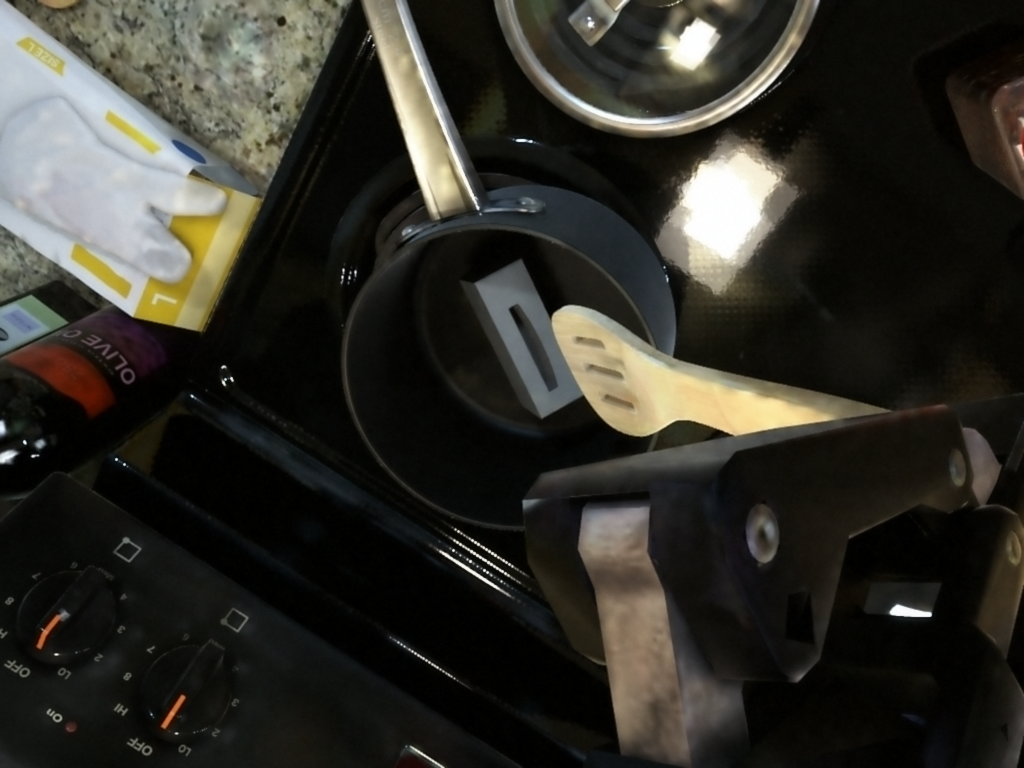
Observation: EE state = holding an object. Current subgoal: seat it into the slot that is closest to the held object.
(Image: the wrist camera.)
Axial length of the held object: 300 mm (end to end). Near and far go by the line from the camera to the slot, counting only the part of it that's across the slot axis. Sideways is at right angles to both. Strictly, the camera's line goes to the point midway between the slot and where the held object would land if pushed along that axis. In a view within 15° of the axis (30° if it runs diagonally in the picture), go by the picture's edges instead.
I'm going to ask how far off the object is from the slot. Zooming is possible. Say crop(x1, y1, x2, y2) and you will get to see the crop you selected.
crop(400, 200, 770, 570)
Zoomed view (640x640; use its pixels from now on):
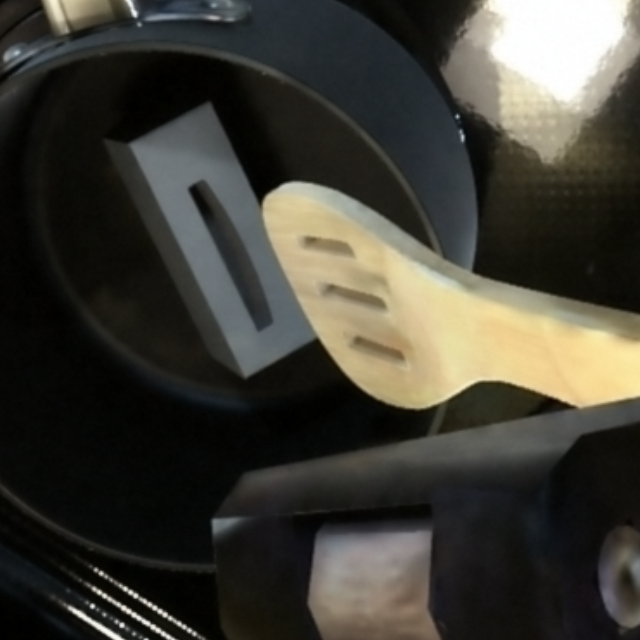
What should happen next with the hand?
Shift the object 1.3 mm toward the bottom of the picture and 14.6 mm further from the camera. Then push it straight in.
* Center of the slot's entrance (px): (234, 254)
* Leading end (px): (295, 274)
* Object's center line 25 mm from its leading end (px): (326, 285)
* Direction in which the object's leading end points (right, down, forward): [-0.25, -0.13, 0.96]
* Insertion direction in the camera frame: [-0.26, -0.15, 0.95]
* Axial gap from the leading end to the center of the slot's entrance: 101.6 mm
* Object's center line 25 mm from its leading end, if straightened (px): (327, 287)
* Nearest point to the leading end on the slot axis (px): (341, 298)
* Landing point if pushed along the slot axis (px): (196, 234)
